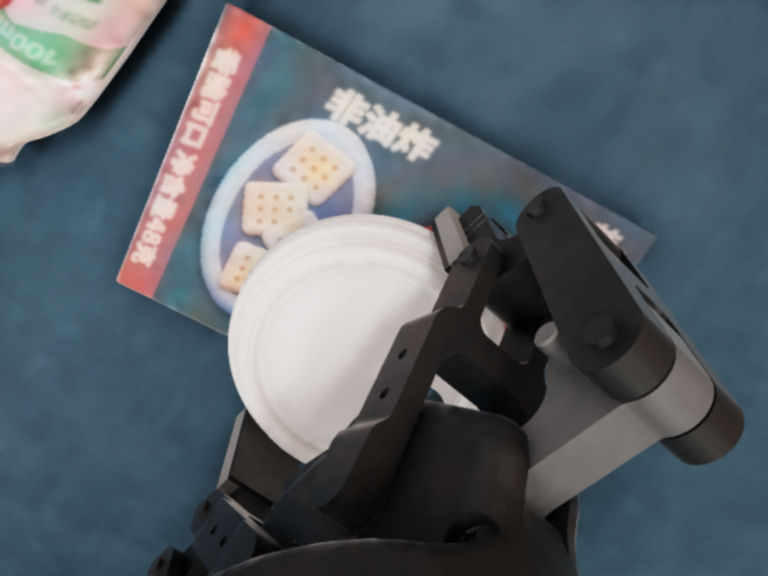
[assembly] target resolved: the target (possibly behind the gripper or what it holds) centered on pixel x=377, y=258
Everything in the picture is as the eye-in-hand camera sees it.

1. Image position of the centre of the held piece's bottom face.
[365, 349]

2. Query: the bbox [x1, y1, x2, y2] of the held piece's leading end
[231, 214, 505, 469]

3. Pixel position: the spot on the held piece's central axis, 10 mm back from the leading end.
[361, 363]

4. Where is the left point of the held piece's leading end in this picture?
[231, 320]

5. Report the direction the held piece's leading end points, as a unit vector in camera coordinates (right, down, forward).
[0.09, -0.31, 0.95]

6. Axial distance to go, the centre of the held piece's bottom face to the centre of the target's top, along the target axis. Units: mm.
Can't tell exactly when looking along the axis: about 5 to 27 mm. A look from the side would help.

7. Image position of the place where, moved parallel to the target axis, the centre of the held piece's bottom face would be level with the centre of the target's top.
[369, 328]

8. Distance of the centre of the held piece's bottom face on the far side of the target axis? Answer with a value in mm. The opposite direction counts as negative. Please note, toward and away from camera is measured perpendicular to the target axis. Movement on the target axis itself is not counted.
23.7

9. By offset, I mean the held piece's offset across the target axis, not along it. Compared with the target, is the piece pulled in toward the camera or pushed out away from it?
Pushed out

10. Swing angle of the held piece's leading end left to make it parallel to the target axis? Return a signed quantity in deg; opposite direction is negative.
2

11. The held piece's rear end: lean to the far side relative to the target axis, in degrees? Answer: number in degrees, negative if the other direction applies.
3

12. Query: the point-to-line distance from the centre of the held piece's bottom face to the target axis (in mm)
23.8
